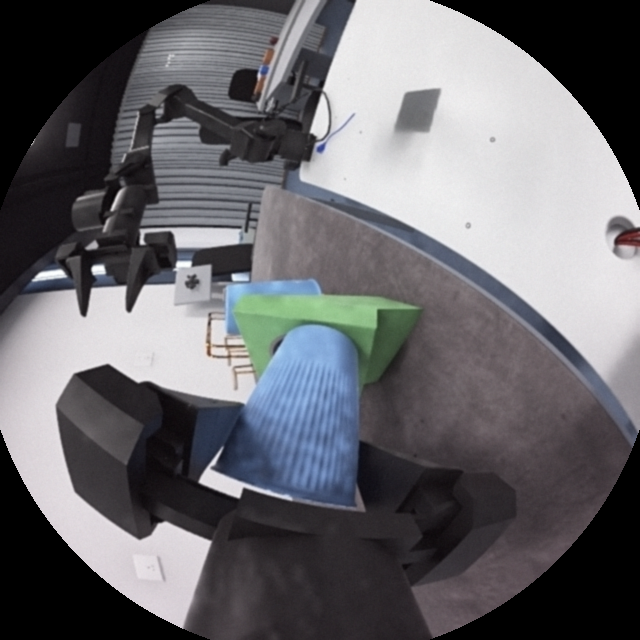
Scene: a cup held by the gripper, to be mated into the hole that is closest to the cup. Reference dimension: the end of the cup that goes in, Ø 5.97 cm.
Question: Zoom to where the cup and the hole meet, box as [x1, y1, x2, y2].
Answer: [150, 250, 460, 560]
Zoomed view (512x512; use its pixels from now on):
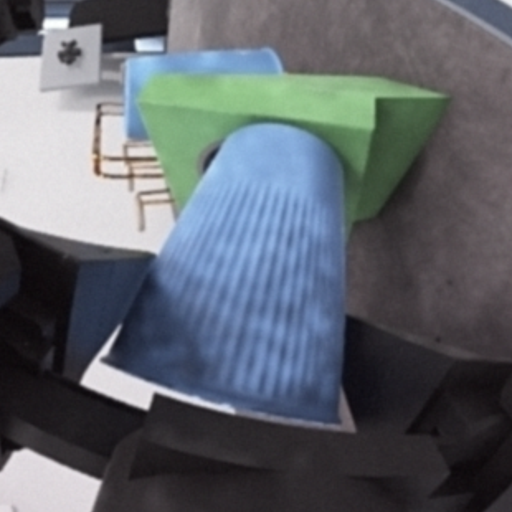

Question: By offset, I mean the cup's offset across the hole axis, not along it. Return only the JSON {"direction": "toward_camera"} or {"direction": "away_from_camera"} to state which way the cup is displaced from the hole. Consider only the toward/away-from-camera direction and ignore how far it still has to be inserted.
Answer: {"direction": "toward_camera"}

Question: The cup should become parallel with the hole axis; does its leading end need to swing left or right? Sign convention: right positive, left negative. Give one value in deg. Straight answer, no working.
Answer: 0

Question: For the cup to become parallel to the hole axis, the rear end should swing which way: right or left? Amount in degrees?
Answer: 0°

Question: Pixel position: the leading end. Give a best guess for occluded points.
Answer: (281, 165)

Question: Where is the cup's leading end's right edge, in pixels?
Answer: (340, 181)

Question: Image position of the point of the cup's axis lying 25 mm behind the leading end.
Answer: (269, 210)

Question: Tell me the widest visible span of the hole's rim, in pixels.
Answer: 123

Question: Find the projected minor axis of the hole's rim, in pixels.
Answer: 69

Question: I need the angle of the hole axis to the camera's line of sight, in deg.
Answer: 56

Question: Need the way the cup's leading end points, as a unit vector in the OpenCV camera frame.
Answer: [0.20, -0.69, 0.70]

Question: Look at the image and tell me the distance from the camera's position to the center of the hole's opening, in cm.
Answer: 19.9 cm

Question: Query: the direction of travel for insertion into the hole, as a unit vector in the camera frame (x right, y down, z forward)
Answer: [0.20, -0.69, 0.70]

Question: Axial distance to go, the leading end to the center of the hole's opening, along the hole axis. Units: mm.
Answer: 2.2 mm

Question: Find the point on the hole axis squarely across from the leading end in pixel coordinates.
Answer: (260, 187)

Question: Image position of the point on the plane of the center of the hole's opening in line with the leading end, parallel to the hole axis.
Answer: (282, 161)
